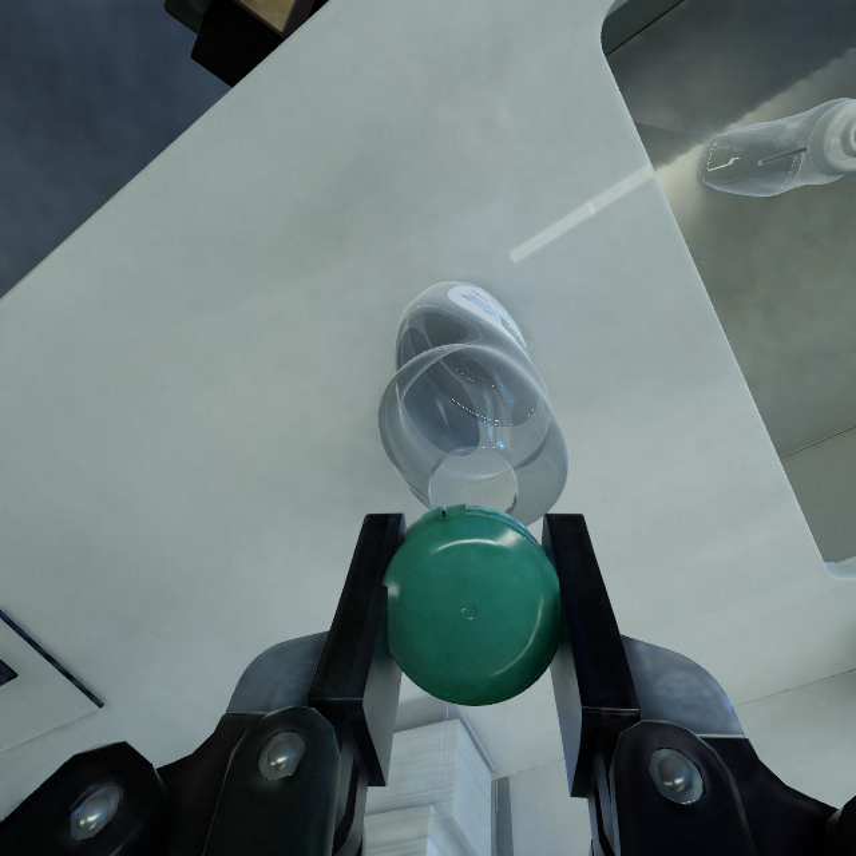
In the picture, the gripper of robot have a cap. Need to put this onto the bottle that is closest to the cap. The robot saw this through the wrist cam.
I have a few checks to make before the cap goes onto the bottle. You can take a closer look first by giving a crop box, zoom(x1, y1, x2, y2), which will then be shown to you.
zoom(260, 350, 630, 720)
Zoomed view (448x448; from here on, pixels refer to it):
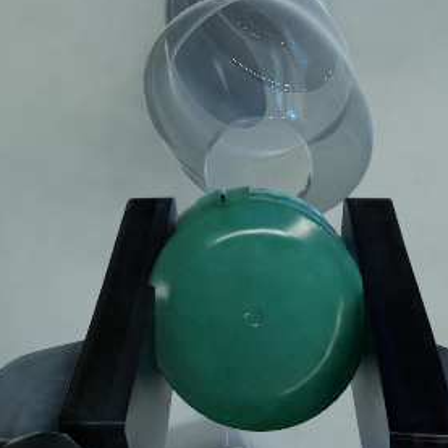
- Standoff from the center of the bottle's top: 39 mm
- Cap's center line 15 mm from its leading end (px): (255, 303)
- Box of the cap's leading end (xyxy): [166, 187, 351, 378]
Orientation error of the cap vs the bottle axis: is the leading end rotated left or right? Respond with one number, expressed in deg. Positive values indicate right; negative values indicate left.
1
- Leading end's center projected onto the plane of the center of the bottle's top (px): (258, 164)
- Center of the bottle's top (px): (258, 164)
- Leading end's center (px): (257, 281)
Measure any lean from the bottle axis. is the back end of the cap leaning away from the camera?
no
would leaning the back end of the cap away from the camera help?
yes
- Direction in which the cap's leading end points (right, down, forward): [0.11, 0.11, 0.99]
